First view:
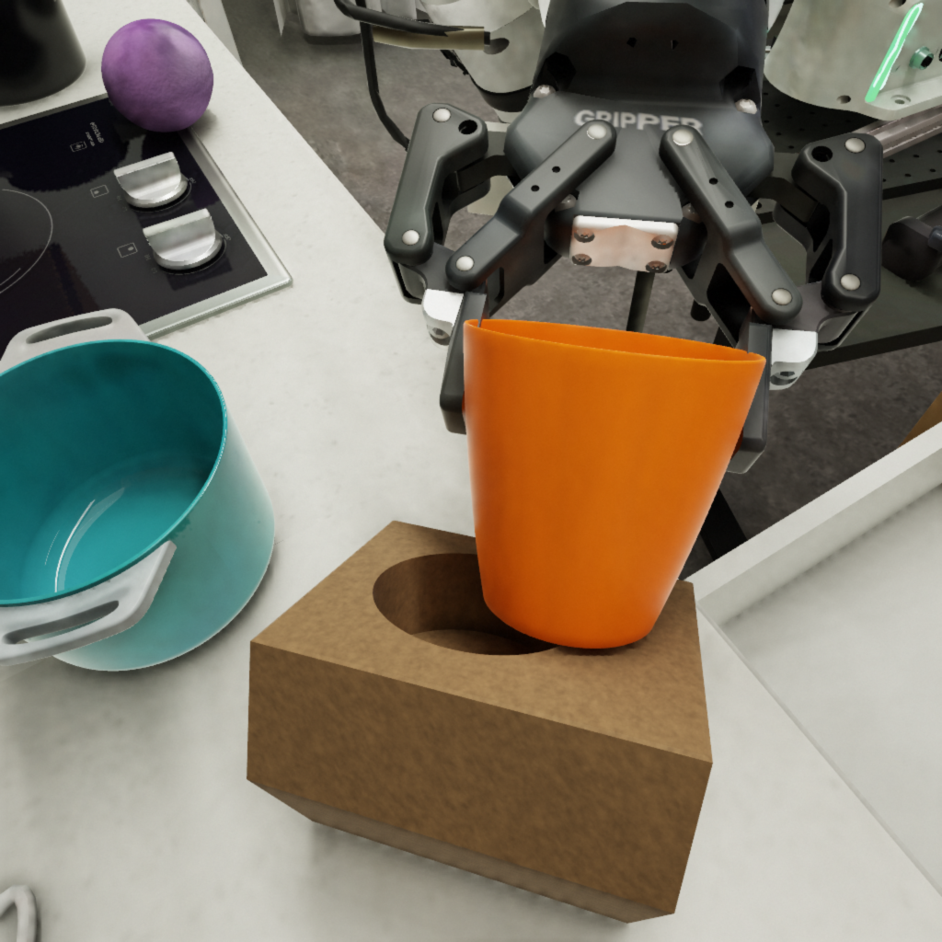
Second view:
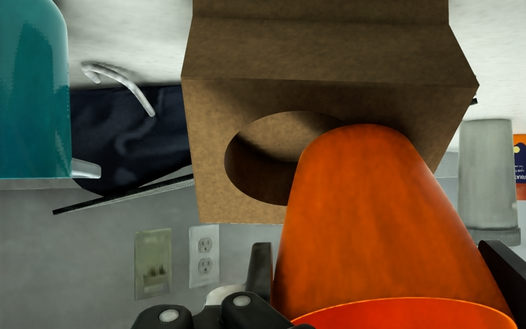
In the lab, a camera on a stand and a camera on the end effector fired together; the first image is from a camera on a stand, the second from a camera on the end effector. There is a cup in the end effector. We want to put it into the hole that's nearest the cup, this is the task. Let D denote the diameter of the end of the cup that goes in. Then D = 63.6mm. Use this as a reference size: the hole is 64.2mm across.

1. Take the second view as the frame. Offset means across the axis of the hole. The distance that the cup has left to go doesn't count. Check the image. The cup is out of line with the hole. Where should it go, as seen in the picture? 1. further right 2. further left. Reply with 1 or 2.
2
